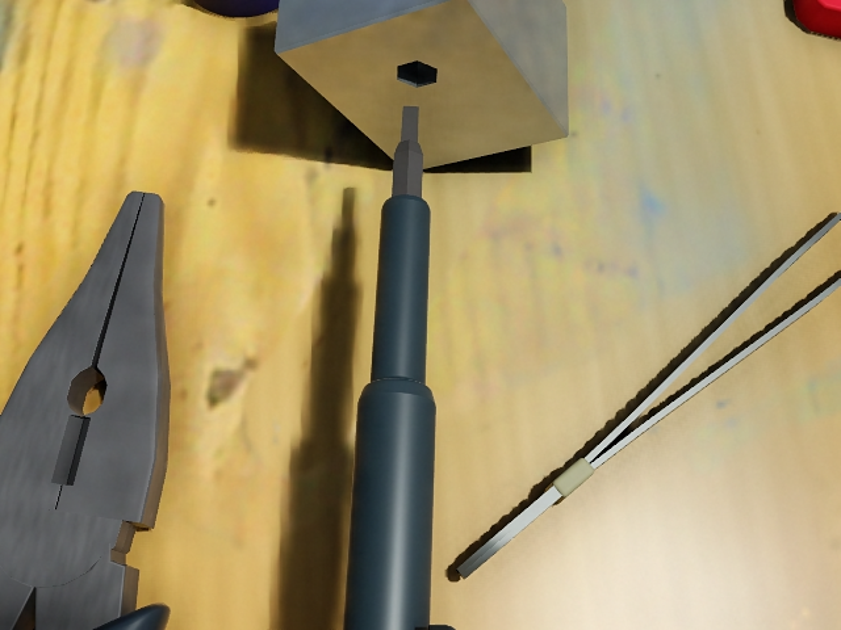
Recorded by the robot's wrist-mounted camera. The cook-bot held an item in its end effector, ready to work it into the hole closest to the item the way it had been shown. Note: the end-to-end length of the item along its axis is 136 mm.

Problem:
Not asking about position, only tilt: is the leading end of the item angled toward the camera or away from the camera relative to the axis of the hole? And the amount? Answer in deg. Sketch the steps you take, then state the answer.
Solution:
If it were straight, the item would be seen about 58° from end-on
It's seen about 53° from end-on
Its back end leans 58 - 53 = 5° toward the camera, so its leading end points away from the camera
Final answer: Away, 5 degrees
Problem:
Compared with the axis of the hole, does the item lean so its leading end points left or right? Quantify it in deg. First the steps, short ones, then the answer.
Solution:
Leading end at (410, 106)
50 mm back along its center line: (396, 420)
If it were straight, that would be at (395, 428)
The difference has a component of 0.5 px right
At about 7.53 px/mm, that's 0.5 / 7.53 = 0.1 mm
Its back end leans asin(0.1 / 50) = 0° that way
Final answer: 0 degrees
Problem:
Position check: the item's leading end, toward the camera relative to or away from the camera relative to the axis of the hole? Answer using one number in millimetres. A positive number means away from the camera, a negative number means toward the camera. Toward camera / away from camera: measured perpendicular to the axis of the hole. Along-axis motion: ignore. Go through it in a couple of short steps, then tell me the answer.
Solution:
Leading end at (410, 106), hole at (417, 74)
Gap along the axis ≈ 6.0 mm
Pushed straight in, it lands at (412, 73)
Its miss has a component of 0.9 px toward the camera
Scale that way ≈ 3.71 px/mm
Offset = 0.9 / 3.71 = 0.2 mm
Final answer: -0.2
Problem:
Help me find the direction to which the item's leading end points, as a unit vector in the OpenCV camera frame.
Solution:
[0.03, -0.91, 0.41]
